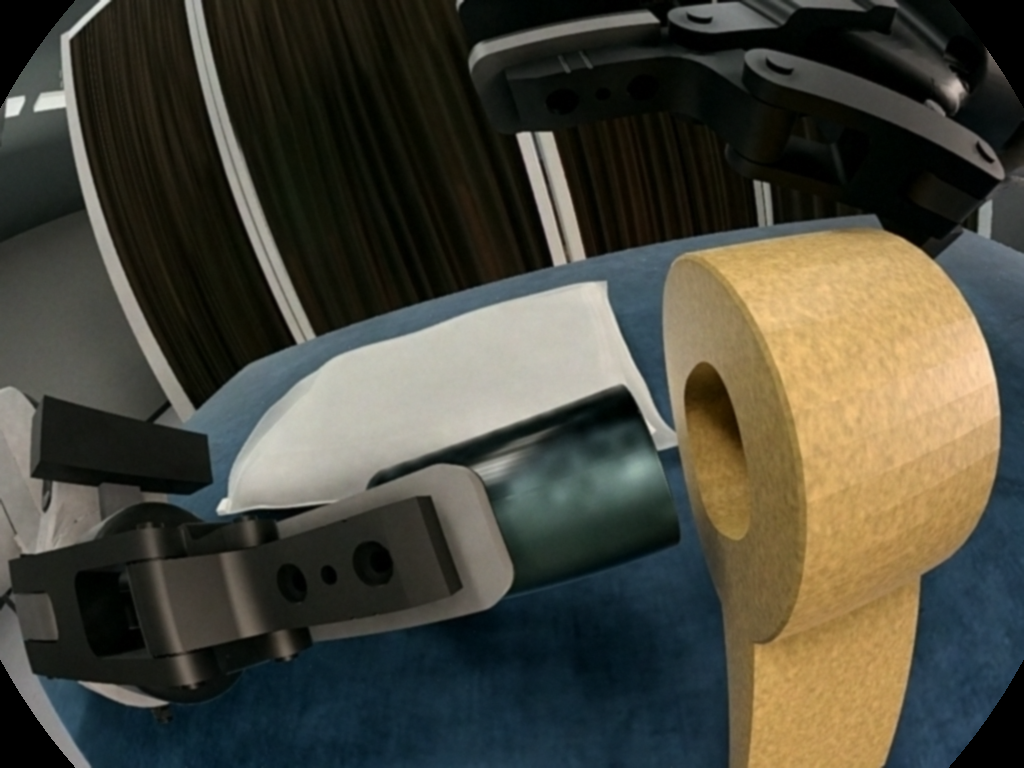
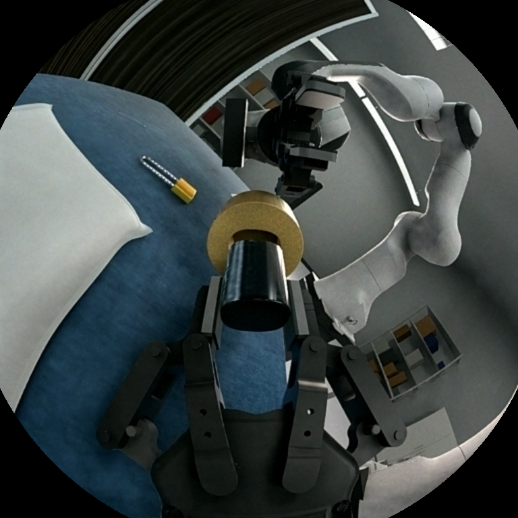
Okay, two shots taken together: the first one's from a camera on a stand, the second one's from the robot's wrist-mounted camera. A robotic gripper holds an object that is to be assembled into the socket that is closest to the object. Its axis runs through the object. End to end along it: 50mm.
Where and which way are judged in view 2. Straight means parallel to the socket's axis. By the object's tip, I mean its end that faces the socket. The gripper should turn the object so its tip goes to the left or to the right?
So the tip goes to the right.
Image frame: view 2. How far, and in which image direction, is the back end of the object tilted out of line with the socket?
2° to the right
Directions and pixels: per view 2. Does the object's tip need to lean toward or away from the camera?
It needs to lean away from the camera.
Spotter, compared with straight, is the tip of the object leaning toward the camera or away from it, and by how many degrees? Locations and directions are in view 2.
Toward the camera, 9°
